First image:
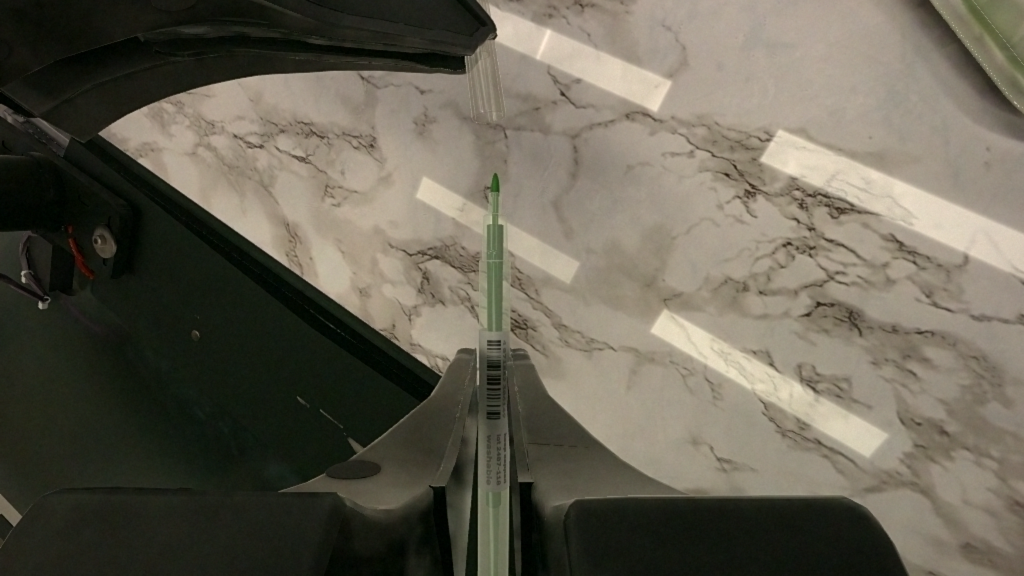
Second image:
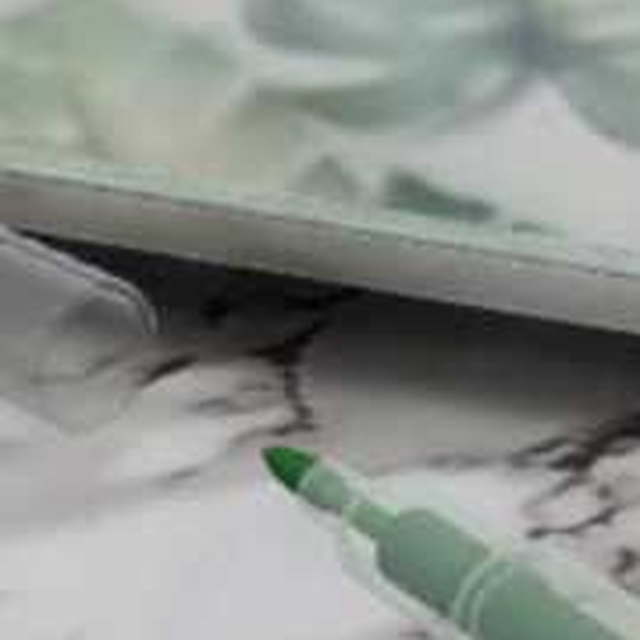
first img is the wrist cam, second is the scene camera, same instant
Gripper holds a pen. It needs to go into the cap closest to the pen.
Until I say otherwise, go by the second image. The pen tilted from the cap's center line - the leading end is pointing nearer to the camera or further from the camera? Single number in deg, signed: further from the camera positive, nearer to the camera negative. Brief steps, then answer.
If it were straight, the pen would be seen about 48° from end-on
It's seen about 42° from end-on
Its tail end leans 48 - 42 = 6° nearer to the camera, so its leading end points further from the camera
=> 6
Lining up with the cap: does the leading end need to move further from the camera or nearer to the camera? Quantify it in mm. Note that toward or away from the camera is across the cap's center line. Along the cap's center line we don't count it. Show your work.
The second image: leading end at (265, 450), cap at (96, 358)
The first image: leading end at (495, 172), cap at (489, 117)
Let g be the gap along the axis, d the offset away from the second image's camera, and s the offset downward in the second image
s ≈ 0.5 mm
In the second image it looks 12.1 mm out along the axis: 0.73 g + 0.68 d = 12.1
In the first image it looks -0.4 mm across the axis (right is positive): 0.9 d - 0.43 s = -0.4
Solving: g = 16.8 mm, d = -0.2 mm
=> 0.2 mm further
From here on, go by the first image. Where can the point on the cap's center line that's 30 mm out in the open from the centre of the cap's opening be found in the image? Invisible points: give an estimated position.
(502, 215)
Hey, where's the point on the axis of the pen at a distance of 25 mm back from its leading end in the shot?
(495, 254)
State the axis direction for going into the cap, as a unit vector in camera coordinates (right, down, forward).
[-0.14, -0.99, -0.03]
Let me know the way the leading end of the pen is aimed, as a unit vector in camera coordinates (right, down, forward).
[0.01, -1.00, -0.05]
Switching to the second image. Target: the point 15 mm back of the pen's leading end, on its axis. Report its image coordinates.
(400, 539)
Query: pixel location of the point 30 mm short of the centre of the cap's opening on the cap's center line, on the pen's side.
(414, 515)
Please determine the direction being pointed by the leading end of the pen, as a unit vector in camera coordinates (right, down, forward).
[-0.55, -0.35, 0.76]
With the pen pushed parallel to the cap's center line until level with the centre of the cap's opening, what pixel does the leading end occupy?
(91, 364)
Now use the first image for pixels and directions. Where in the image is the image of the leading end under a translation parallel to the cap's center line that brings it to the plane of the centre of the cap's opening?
(487, 117)
